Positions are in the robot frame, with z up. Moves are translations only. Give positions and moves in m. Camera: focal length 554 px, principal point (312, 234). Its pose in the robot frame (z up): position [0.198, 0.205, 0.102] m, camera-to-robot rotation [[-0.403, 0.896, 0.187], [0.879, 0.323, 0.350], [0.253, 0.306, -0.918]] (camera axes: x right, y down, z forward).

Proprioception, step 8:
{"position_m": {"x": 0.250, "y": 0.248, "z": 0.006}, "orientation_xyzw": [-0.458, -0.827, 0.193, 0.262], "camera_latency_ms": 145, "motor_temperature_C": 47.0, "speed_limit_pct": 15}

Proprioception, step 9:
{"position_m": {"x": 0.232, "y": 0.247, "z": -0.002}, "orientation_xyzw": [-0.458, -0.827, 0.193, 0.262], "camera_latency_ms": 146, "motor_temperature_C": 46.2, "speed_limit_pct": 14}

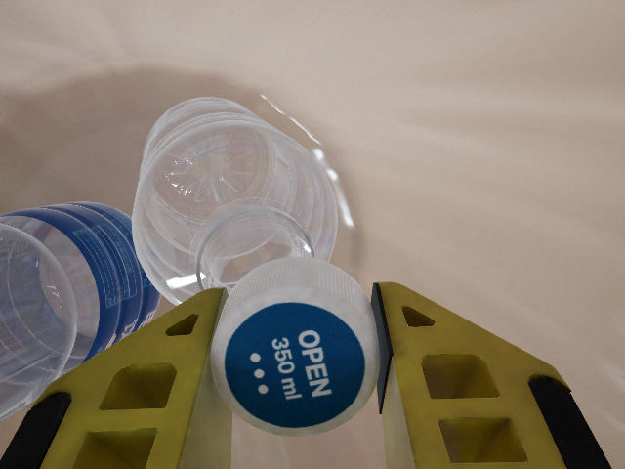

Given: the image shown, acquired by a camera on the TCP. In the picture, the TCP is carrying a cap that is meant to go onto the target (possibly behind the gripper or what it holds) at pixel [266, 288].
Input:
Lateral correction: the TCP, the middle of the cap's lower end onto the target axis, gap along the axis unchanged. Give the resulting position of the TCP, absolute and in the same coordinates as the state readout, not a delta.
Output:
{"x": 0.233, "y": 0.244, "z": -0.002}
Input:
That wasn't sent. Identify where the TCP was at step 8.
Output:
{"x": 0.250, "y": 0.248, "z": 0.006}
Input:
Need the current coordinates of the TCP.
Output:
{"x": 0.232, "y": 0.247, "z": -0.002}
